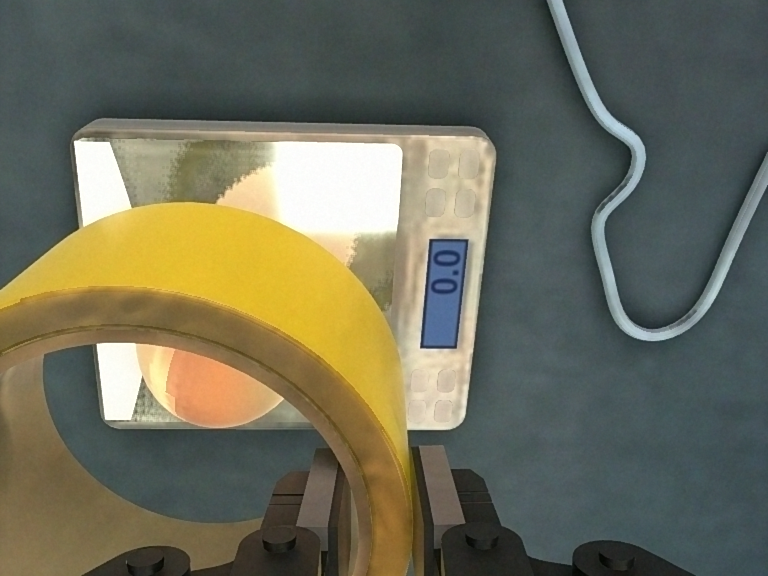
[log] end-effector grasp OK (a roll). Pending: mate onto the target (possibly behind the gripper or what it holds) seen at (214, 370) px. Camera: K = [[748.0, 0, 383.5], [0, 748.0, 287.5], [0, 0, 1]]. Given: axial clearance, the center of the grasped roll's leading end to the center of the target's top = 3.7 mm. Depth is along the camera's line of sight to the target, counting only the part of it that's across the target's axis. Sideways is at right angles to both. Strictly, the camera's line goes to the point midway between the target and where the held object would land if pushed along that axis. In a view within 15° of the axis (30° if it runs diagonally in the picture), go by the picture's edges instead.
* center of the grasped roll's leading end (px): (204, 394)
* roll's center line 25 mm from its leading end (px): (180, 451)
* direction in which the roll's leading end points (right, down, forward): [-0.01, -0.38, 0.93]
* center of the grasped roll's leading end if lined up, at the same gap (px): (211, 377)
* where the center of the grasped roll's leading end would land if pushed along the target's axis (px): (207, 387)
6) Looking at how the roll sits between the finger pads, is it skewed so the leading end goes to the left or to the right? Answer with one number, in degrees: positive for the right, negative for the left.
0.1
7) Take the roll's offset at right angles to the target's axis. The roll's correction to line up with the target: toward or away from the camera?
Toward
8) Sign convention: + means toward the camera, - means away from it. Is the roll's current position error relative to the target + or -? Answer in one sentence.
The error is -.
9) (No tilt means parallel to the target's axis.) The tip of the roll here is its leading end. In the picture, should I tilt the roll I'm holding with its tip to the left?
Yes
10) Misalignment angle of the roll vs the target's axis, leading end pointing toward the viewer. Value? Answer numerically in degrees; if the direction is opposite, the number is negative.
-1.2
